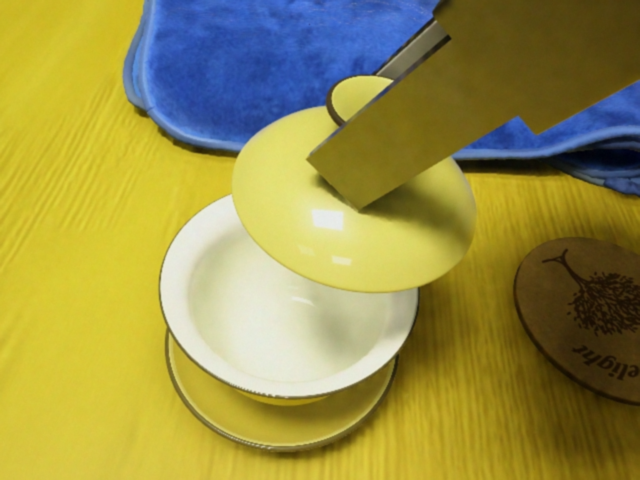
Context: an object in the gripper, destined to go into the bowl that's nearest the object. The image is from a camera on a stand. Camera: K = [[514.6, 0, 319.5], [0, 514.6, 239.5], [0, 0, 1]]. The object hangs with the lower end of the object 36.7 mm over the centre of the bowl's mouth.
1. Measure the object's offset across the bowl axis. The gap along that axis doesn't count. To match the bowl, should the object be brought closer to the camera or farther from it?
Closer
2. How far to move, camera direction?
7.9 mm toward the camera.
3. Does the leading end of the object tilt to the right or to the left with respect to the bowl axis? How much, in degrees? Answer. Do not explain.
3° left
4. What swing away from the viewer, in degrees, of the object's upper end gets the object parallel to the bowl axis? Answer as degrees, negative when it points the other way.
0
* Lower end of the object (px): x=355, y=190
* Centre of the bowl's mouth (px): x=292, y=273
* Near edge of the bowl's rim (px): x=271, y=390
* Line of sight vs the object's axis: 46°
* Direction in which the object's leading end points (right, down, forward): [-0.15, 0.63, 0.77]
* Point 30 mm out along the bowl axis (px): x=297, y=216
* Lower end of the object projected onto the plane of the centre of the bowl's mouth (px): x=341, y=262
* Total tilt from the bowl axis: 3°
